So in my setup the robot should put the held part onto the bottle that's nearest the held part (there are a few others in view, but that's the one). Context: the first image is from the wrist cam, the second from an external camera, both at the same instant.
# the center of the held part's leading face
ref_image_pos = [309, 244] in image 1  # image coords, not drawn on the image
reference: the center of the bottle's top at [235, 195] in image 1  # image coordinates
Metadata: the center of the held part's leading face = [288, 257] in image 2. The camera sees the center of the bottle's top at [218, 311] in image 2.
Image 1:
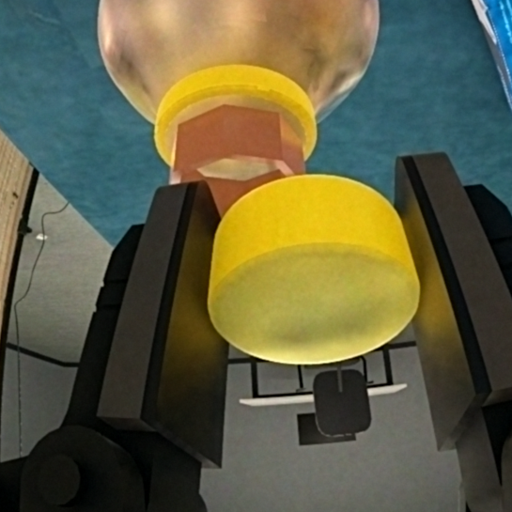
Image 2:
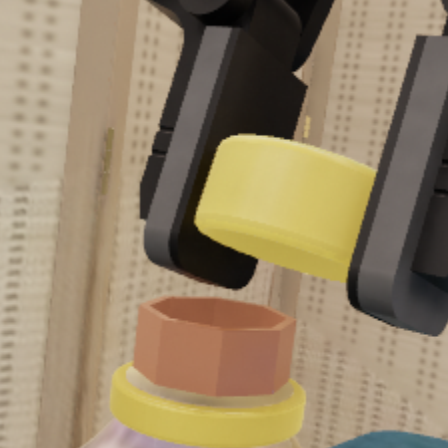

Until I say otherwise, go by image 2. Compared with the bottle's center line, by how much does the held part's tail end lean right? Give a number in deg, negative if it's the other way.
11
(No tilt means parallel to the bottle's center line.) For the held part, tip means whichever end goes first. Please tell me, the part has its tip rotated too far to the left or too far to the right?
Too far to the left.
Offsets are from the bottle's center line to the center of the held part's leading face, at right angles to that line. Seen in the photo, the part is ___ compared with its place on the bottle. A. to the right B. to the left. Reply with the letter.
A
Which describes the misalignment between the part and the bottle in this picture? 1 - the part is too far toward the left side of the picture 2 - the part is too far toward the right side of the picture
2
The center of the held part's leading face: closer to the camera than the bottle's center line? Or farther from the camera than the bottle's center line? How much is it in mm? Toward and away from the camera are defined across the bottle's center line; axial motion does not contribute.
6.8 mm closer
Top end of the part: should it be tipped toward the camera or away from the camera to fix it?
toward
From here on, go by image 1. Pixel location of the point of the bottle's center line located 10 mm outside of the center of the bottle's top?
[236, 249]
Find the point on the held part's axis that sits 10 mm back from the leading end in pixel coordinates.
[314, 297]
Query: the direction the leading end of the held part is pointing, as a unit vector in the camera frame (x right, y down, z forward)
[-0.05, -0.72, 0.69]
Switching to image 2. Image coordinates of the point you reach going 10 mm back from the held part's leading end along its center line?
[308, 193]
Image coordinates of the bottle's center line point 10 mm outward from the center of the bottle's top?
[226, 248]
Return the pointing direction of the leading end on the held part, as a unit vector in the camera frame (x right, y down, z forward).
[-0.30, 0.94, -0.15]
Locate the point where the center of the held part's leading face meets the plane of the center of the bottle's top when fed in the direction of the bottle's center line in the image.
[279, 328]
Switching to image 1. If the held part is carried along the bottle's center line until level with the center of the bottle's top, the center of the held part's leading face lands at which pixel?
[303, 187]
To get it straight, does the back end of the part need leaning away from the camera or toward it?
Away from the camera
